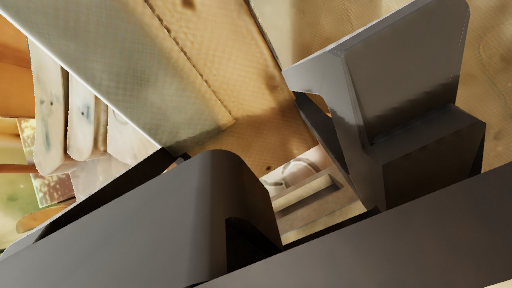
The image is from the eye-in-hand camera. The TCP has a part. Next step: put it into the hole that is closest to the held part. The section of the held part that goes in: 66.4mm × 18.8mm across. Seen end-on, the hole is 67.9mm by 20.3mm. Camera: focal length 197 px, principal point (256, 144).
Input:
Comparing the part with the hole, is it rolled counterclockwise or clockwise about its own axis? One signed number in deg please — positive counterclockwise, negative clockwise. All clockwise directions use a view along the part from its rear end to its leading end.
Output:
1
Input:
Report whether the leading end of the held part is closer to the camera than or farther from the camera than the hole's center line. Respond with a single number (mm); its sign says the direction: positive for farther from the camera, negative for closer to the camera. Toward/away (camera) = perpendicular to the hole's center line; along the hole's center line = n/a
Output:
0.1
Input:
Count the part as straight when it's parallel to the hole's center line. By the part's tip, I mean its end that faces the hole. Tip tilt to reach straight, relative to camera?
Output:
15° toward the camera.
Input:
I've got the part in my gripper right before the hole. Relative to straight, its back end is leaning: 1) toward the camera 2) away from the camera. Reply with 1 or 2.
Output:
1
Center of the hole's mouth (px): (295, 200)
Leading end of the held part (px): (269, 162)
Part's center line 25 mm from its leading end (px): (249, 137)
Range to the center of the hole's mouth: 15.1 cm
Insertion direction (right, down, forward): [0.53, 0.78, 0.33]
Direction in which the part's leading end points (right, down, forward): [0.51, 0.65, 0.56]
